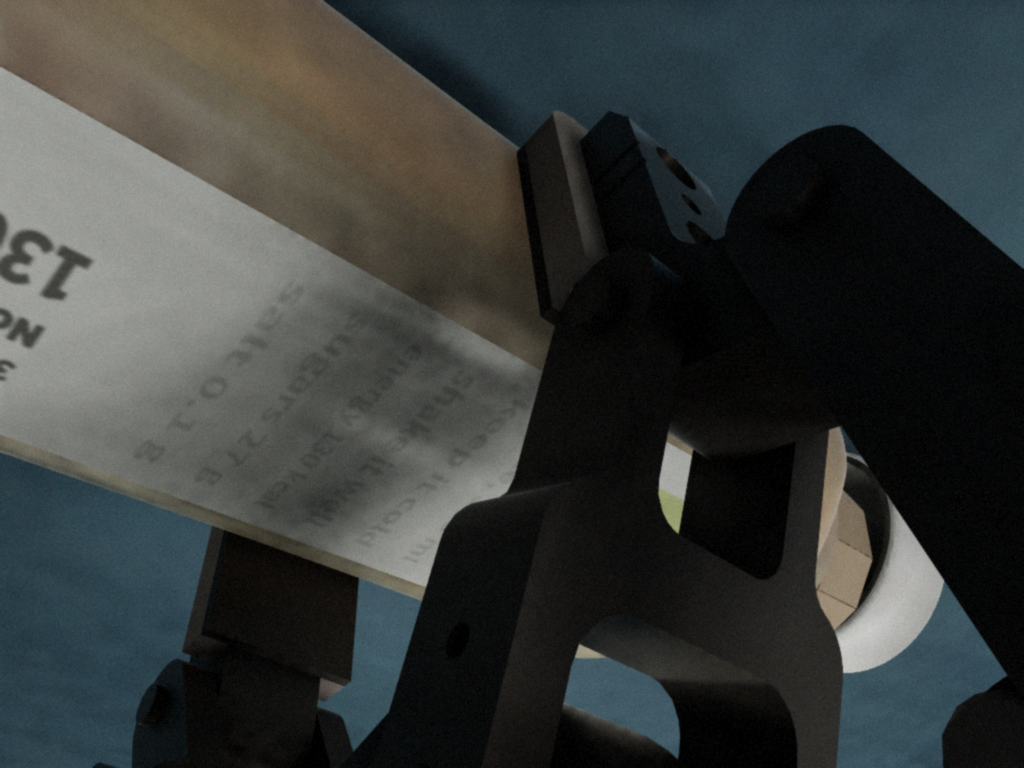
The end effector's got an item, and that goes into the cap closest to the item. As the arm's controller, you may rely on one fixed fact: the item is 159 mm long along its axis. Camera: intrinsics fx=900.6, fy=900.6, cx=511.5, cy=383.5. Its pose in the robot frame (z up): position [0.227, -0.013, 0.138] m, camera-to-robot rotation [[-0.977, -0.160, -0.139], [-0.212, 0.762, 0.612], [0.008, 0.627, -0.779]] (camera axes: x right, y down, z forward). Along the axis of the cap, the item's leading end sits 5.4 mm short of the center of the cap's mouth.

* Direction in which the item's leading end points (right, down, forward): [0.74, 0.41, 0.53]
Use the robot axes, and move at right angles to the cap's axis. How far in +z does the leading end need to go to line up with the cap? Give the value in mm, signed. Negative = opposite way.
-5
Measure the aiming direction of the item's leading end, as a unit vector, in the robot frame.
[-0.87, 0.48, -0.15]
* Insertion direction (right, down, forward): [0.83, 0.44, 0.36]
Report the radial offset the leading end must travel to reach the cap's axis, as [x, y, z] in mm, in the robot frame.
[-0.7, -1.6, -4.9]
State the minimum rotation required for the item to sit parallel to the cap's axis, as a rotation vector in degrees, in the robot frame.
[3, 8, 7]
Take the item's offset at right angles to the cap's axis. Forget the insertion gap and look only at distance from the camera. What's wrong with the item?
Too close to the camera.
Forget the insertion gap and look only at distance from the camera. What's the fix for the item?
Move it away from the camera.
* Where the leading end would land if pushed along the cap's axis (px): [805, 570]
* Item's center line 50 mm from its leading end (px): [605, 466]
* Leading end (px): [785, 560]
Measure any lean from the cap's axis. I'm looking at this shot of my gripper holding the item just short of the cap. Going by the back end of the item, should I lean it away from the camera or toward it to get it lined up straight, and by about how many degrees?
Away from the camera, 11°
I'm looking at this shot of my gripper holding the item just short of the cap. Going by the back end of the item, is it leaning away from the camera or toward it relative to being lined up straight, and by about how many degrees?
Toward the camera, 11°
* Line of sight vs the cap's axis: 49°
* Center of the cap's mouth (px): [805, 546]
